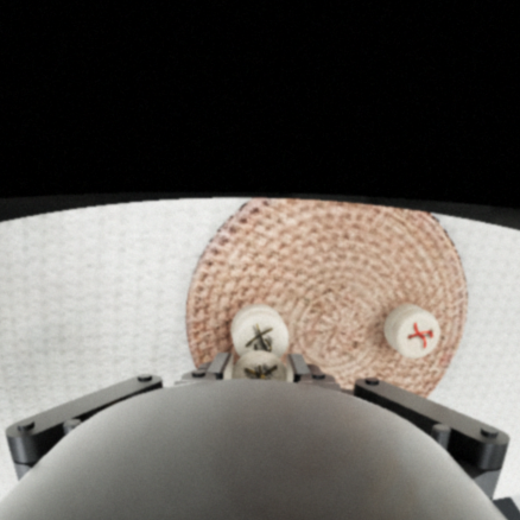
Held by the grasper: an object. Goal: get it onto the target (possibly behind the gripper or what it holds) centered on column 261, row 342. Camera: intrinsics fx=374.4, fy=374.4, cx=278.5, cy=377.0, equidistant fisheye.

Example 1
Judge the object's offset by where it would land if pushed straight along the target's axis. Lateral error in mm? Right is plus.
-2.8 mm
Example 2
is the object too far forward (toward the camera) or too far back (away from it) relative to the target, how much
too far back, 15.7 mm
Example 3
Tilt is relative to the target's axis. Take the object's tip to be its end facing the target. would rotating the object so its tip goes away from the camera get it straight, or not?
no
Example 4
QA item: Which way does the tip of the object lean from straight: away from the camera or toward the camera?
The tip leans 13.9° away from the camera.
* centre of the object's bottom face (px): (259, 376)
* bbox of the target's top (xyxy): [234, 316, 288, 365]
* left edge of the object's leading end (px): (232, 379)
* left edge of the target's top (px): (234, 345)
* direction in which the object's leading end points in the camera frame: [-0.04, -0.29, 0.96]
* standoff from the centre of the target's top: 4.4 mm
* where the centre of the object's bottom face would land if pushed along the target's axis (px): (258, 372)
